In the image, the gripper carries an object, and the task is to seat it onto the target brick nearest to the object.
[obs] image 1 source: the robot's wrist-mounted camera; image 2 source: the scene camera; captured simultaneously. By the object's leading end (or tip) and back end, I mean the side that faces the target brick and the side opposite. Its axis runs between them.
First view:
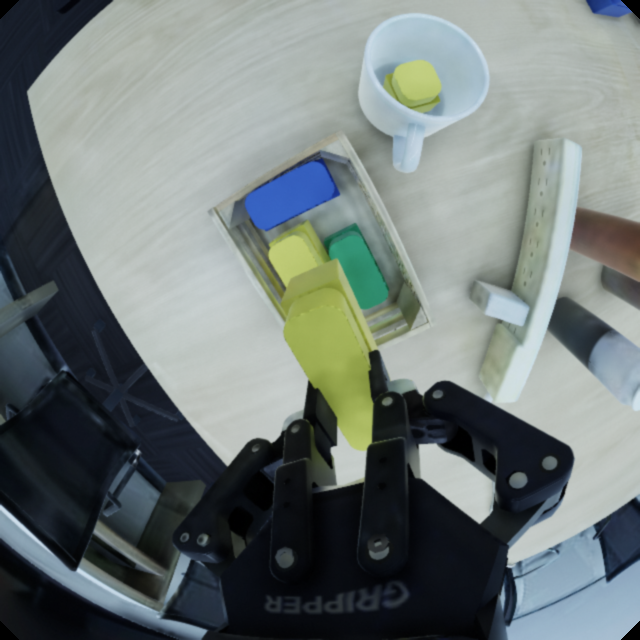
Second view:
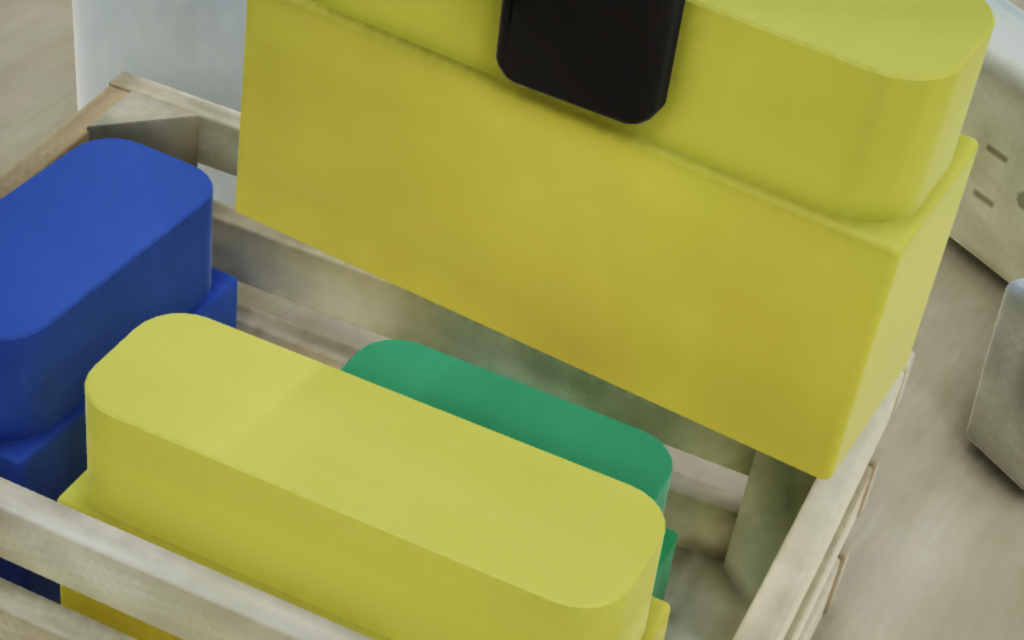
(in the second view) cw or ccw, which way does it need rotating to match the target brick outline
ccw

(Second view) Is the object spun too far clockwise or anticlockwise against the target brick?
clockwise

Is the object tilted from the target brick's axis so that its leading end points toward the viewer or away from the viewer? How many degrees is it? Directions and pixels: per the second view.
0°

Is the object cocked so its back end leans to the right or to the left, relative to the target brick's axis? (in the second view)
Right

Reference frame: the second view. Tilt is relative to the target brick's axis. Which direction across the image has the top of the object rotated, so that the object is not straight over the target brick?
Right

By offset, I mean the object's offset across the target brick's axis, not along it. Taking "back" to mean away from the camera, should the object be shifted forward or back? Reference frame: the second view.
back

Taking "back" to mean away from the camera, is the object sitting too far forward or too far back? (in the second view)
too far forward

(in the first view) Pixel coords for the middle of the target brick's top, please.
(359, 273)

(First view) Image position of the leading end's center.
(344, 333)

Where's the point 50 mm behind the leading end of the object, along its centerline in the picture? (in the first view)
(348, 381)

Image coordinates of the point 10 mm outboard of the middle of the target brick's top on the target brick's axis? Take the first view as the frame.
(360, 277)

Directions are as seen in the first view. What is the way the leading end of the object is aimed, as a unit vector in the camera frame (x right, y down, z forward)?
[0.04, -0.44, 0.90]

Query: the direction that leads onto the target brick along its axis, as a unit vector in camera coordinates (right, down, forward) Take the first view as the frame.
[0.06, -0.42, 0.90]

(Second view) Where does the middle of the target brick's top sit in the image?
(494, 430)

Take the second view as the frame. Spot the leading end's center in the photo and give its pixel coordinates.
(565, 285)

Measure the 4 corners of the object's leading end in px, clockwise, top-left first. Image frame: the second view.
(231, 210), (347, 120), (908, 362), (827, 483)

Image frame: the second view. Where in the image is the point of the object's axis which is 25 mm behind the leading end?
(593, 140)

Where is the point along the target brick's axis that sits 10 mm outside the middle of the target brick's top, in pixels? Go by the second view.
(500, 384)

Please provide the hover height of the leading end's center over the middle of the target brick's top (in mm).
52 mm

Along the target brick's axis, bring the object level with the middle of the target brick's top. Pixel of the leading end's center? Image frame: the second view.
(527, 543)

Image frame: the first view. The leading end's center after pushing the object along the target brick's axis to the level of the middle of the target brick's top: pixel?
(343, 303)
